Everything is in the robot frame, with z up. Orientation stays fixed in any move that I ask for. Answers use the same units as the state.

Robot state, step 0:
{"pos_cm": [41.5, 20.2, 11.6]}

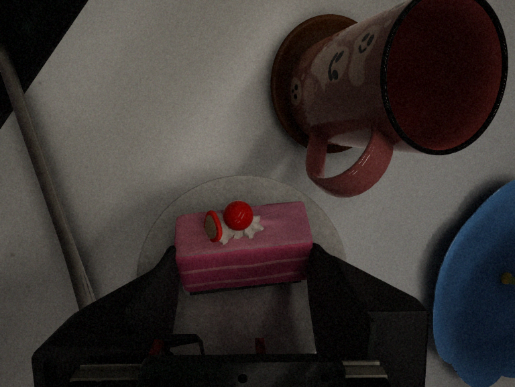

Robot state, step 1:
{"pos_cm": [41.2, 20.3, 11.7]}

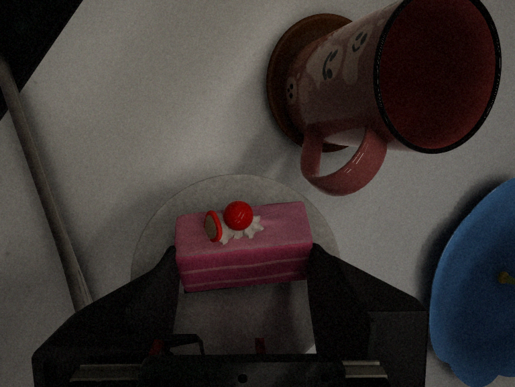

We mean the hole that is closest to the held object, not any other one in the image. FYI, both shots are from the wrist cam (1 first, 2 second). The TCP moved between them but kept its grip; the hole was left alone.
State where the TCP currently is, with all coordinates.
[41.2, 20.3, 11.7]
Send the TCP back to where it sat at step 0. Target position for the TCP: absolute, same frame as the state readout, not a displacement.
[41.5, 20.2, 11.6]
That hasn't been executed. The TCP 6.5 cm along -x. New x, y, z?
[34.7, 20.3, 11.7]
